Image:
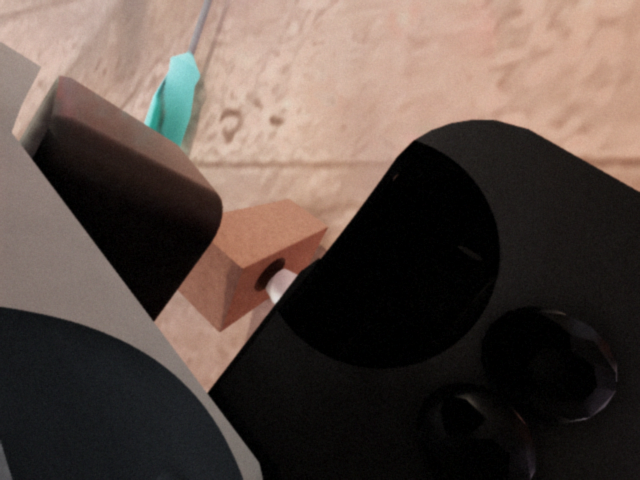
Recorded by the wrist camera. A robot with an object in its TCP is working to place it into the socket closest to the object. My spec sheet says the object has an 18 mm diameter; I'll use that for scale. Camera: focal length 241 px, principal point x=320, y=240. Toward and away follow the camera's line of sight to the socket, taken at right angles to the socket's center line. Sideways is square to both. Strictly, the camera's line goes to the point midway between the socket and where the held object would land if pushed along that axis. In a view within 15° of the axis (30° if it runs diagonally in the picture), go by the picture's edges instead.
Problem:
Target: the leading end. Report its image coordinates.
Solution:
x=276, y=279
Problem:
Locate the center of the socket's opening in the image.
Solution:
x=270, y=274
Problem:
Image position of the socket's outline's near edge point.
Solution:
x=264, y=269
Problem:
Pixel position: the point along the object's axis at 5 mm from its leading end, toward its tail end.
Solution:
x=283, y=286
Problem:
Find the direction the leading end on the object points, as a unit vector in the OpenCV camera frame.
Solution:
[-0.75, -0.60, 0.28]
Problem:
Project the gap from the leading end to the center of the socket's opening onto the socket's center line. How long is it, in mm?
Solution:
4.0 mm
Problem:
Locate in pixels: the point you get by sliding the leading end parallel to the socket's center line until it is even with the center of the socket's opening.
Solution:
x=270, y=274
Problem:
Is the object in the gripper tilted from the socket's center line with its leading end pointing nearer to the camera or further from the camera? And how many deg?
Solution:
0°
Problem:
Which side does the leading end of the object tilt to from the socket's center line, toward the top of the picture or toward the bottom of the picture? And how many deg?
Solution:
up, 2°
